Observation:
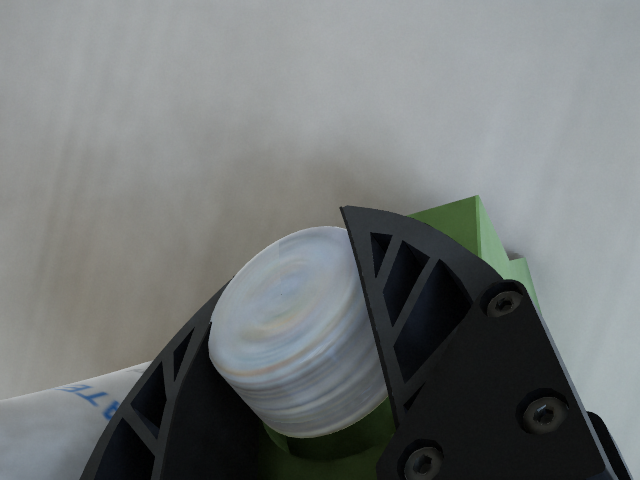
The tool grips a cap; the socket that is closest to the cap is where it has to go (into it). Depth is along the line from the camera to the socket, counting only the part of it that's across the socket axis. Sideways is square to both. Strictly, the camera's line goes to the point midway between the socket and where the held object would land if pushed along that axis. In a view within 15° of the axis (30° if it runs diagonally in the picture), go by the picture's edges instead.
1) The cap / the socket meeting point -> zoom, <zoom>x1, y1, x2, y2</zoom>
<zoom>170, 150, 500, 480</zoom>
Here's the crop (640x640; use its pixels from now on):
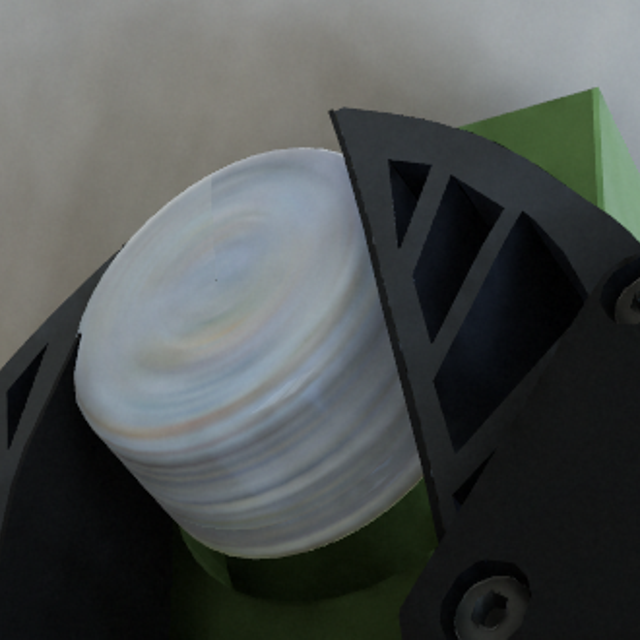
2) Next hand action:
Swing the cap's back end 4° right and 3° towards the camera, pivoting on its leading end. Shift the cap 2.4 mm away from the camera. Then push it straight in.
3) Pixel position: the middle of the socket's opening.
[340, 425]
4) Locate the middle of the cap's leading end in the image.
[319, 394]
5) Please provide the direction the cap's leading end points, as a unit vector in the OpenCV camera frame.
[0.52, 0.65, 0.55]
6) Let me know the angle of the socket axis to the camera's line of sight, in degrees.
45°
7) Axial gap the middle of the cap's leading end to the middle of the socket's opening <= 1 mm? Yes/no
No
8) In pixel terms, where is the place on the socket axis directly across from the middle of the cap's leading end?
[308, 384]
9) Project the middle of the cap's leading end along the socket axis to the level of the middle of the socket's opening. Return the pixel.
[351, 436]
